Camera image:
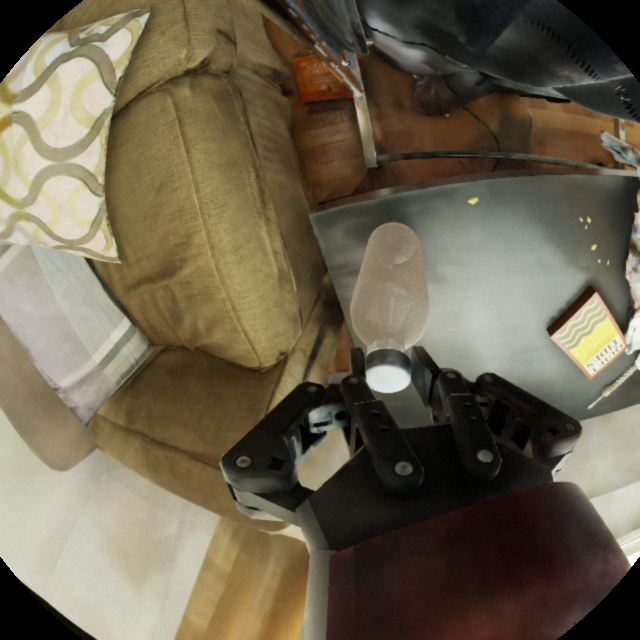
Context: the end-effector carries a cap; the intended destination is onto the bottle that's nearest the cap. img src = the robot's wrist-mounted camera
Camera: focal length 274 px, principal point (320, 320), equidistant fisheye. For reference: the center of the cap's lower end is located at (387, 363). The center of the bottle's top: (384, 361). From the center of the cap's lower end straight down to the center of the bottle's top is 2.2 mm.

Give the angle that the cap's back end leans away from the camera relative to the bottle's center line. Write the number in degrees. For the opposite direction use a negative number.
+5

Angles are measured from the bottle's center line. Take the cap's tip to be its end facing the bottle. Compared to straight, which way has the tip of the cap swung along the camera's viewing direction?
Toward the camera

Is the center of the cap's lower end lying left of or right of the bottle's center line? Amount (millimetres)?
1.9 mm right

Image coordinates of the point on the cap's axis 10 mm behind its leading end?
(386, 376)

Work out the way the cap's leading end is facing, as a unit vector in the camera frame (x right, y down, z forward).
[0.24, -0.67, 0.71]

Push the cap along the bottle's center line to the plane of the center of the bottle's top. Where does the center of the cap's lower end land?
(387, 361)
